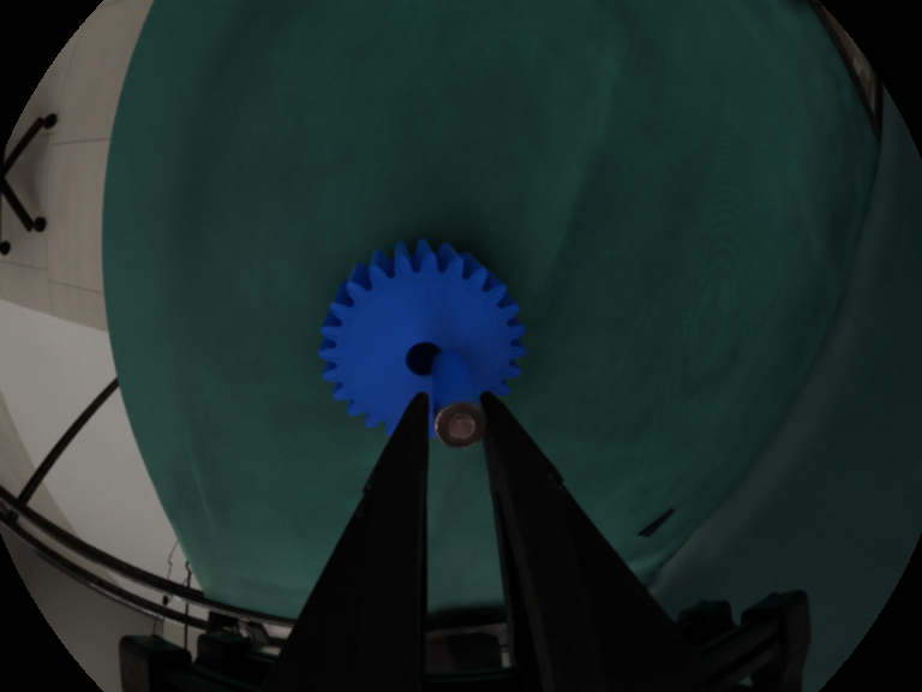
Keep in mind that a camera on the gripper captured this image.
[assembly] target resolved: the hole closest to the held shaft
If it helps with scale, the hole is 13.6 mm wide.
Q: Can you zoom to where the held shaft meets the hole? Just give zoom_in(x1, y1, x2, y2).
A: zoom_in(340, 310, 520, 490)
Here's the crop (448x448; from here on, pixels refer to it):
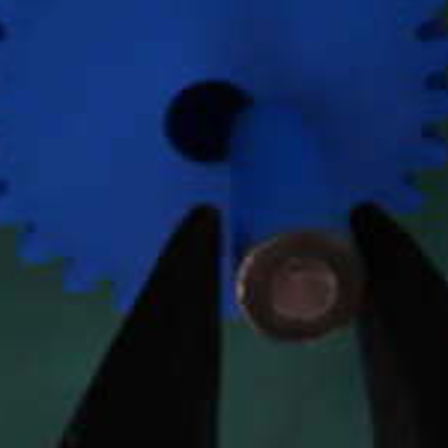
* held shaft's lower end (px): [269, 139]
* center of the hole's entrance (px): [212, 122]
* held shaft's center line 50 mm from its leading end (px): [302, 289]
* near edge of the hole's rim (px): [201, 84]
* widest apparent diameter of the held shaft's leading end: 83 px
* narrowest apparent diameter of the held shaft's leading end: 79 px
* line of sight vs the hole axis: 29°
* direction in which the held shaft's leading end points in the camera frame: [-0.09, -0.21, 0.97]
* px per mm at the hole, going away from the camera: 5.7
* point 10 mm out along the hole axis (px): [219, 156]
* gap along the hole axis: 8.0 mm
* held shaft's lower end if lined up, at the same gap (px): [217, 149]
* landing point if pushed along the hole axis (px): [261, 114]

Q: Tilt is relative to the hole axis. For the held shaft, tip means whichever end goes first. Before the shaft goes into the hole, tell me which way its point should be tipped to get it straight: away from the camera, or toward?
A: Toward
